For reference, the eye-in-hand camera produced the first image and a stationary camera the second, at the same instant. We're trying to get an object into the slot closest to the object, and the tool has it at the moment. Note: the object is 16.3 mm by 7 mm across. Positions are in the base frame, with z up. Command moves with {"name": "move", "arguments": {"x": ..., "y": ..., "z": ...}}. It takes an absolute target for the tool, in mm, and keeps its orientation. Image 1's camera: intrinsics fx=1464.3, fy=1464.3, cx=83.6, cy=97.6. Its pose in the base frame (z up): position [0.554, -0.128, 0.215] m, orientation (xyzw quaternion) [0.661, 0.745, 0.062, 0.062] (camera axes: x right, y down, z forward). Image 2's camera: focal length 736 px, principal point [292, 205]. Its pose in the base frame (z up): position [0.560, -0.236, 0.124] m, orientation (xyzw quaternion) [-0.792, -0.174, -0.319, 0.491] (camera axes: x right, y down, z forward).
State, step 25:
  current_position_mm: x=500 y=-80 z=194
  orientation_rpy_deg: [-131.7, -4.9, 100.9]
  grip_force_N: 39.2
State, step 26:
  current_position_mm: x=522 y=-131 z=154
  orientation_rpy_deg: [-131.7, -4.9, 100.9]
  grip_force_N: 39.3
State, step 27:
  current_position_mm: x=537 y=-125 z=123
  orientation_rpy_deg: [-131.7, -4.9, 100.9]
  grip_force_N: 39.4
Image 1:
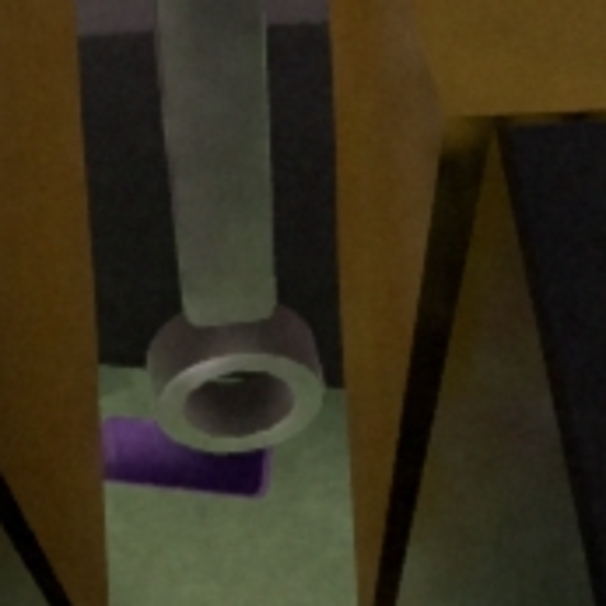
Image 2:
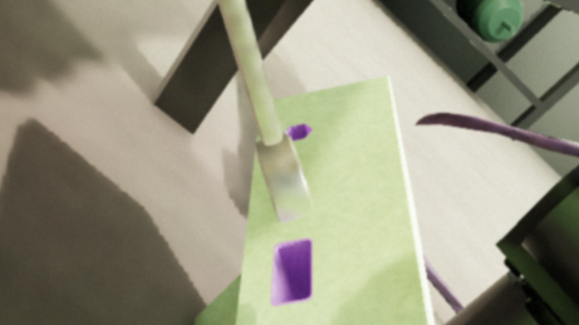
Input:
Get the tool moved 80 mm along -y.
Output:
{"name": "move", "arguments": {"x": 537, "y": -205, "z": 123}}

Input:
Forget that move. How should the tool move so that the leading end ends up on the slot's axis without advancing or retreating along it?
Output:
{"name": "move", "arguments": {"x": 536, "y": -131, "z": 120}}

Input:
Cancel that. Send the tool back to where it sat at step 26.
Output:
{"name": "move", "arguments": {"x": 522, "y": -131, "z": 154}}
